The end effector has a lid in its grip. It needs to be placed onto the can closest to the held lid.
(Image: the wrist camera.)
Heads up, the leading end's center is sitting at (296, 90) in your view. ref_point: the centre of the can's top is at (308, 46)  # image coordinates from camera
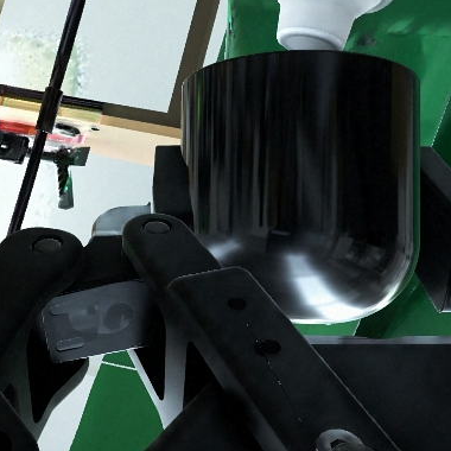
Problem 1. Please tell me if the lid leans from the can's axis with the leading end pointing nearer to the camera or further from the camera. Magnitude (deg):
1° further

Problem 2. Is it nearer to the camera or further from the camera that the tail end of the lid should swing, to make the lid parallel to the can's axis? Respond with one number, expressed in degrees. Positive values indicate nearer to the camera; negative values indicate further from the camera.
-1

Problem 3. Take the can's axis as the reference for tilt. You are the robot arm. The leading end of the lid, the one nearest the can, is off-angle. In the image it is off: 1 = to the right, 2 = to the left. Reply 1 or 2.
2
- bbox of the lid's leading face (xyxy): [181, 49, 420, 119]
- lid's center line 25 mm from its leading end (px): (296, 196)
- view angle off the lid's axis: 73°
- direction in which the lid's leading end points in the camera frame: [0.04, -0.99, 0.15]
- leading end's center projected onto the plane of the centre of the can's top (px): (307, 48)
